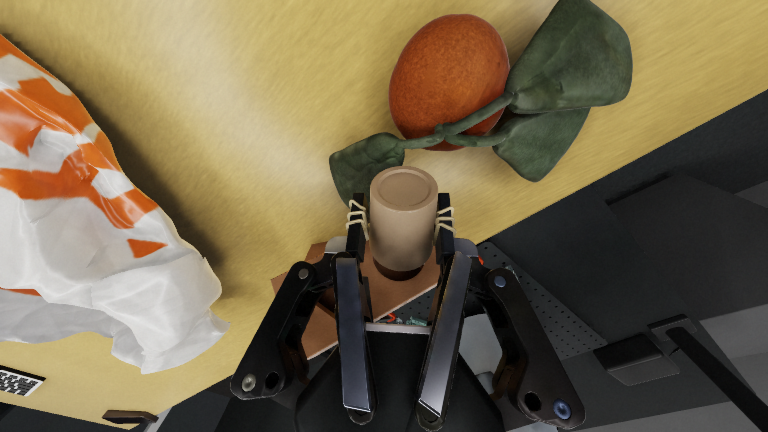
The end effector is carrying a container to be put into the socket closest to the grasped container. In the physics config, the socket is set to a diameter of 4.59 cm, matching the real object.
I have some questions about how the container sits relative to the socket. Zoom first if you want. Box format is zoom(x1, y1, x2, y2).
zoom(320, 140, 490, 310)
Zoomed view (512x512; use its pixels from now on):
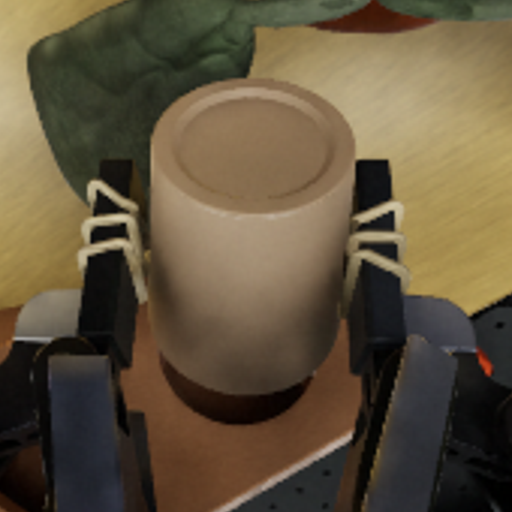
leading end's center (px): (243, 308)
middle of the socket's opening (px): (237, 343)
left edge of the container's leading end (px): (150, 297)
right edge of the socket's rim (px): (318, 354)
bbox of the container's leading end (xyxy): [148, 235, 339, 395]
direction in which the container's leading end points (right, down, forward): [0.03, 0.64, 0.76]
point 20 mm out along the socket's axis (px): (240, 321)
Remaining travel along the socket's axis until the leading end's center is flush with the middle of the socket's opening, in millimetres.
Can't tell exactly at this size: probably 24 to 45 mm. A closer look would settle it.
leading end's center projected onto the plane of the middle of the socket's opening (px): (238, 349)
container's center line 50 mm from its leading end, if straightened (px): (256, 212)
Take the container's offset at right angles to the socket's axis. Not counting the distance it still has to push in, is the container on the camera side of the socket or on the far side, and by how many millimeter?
On the camera side, 2 mm.
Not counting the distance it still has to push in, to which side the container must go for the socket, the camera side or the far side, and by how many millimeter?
To the far side, 2 mm.
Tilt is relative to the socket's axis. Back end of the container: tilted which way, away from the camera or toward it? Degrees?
Away from the camera, 14°
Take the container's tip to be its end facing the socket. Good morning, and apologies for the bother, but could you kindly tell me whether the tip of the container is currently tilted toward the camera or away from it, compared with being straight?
Toward
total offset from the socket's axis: 2 mm
